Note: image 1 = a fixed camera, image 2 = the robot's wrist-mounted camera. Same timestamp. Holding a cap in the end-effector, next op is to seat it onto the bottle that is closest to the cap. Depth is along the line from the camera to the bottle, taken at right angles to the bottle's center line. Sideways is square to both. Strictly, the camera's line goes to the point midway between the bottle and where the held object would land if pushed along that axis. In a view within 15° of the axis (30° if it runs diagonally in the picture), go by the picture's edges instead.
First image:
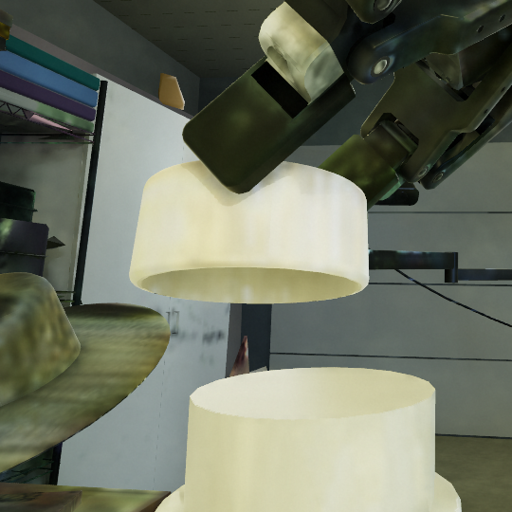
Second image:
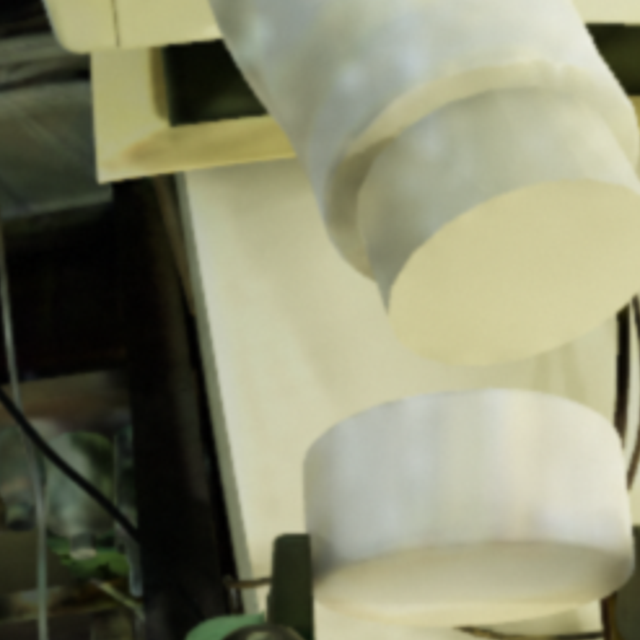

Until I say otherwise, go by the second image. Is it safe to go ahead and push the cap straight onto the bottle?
Not yet. Tilt the cap's back end 12.1° to the right, pivoting on its leading end. Move the cap 24 mm to the right and 16 mm toward the viewer. Then slide it straight on.
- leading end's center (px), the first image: [254, 288]
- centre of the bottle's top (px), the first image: [317, 388]
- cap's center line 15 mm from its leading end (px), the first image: [258, 235]
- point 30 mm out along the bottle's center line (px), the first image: [320, 259]
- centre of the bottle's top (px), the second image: [530, 282]
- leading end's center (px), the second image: [462, 458]
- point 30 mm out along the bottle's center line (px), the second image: [587, 418]
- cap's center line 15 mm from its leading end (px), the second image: [467, 532]
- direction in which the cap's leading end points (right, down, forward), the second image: [-0.01, -0.92, 0.39]
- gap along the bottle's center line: 22 mm
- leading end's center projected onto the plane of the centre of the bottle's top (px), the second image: [431, 365]
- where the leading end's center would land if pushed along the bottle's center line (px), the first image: [251, 371]
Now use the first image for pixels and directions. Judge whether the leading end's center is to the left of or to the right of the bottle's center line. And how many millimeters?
16 mm left
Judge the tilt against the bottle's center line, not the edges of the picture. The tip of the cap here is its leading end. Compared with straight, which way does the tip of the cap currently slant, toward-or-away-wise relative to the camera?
Toward the camera
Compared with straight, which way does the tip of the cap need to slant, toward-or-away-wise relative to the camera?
Away from the camera
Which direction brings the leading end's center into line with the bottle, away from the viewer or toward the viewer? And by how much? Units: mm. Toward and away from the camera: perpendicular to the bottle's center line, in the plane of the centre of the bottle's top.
24 mm toward
